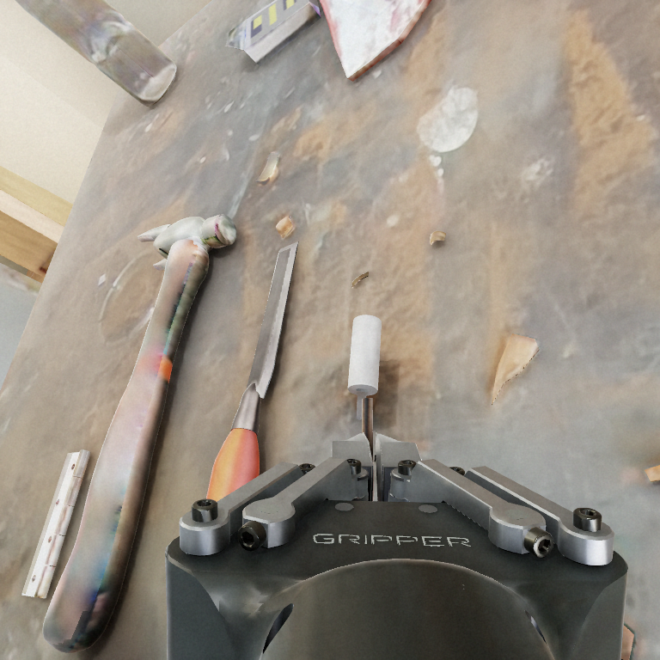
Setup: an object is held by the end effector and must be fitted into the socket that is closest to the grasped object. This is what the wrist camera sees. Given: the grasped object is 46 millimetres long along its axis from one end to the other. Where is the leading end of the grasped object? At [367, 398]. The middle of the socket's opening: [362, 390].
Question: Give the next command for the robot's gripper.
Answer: Tilt the object's tail end 4.3° left, pivoting on its leading end. Shift the object 2 mm left. Then push it straight in.
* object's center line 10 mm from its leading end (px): [367, 421]
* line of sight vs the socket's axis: 67.8°
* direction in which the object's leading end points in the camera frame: [0.02, -0.88, 0.48]
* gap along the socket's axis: 4 mm
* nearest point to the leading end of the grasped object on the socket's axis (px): [362, 398]
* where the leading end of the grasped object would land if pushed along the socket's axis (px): [367, 390]
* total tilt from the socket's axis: 4.3°
